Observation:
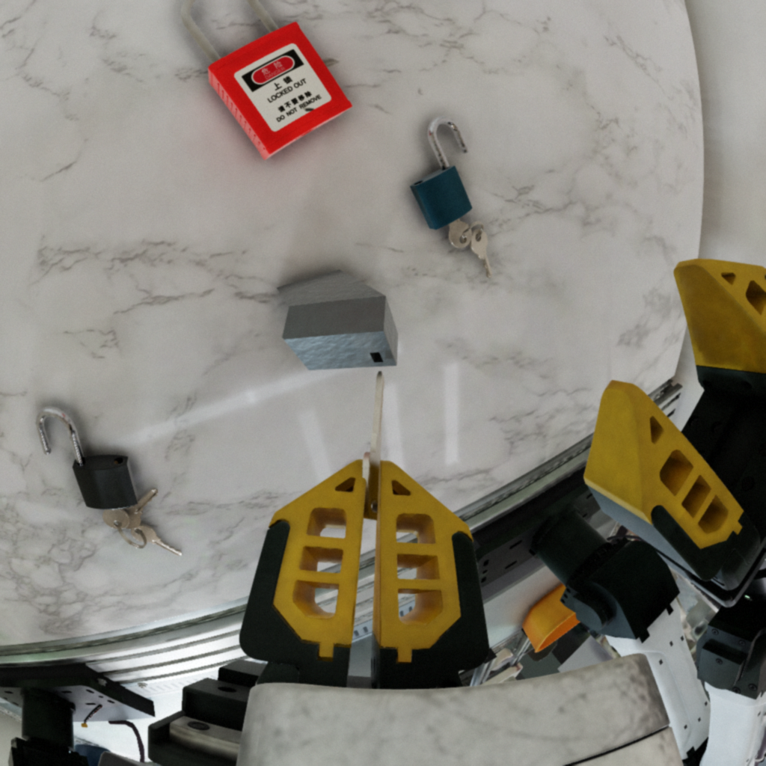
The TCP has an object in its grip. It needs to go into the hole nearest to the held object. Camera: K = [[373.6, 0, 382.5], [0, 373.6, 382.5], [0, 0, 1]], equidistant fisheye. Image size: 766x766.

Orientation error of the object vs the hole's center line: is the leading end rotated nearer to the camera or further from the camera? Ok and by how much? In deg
3° nearer
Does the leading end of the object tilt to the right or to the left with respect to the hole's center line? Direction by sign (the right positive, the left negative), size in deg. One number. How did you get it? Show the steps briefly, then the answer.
Leading end at (380, 373)
50 mm back along its center line: (371, 512)
If it were straight, that would be at (372, 512)
The difference has a component of 0.9 px to the left
At about 3.08 px/mm, that's 0.9 / 3.08 = 0.3 mm
Its tail end leans asin(0.3 / 50) = 0° that way
Answer: 0
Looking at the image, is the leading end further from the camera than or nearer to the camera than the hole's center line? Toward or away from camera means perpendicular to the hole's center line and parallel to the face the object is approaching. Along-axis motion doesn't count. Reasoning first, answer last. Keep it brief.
Leading end at (380, 373), hole at (376, 357)
Gap along the axis ≈ 5.0 mm
Pushed straight in, it lands at (381, 361)
Its miss has a component of 3.2 px further from the camera
Scale that way ≈ 1.3 px/mm
Offset = 3.2 / 1.3 = 2.5 mm
Answer: further
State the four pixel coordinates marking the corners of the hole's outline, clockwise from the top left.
(369, 352), (379, 352), (383, 361), (374, 362)
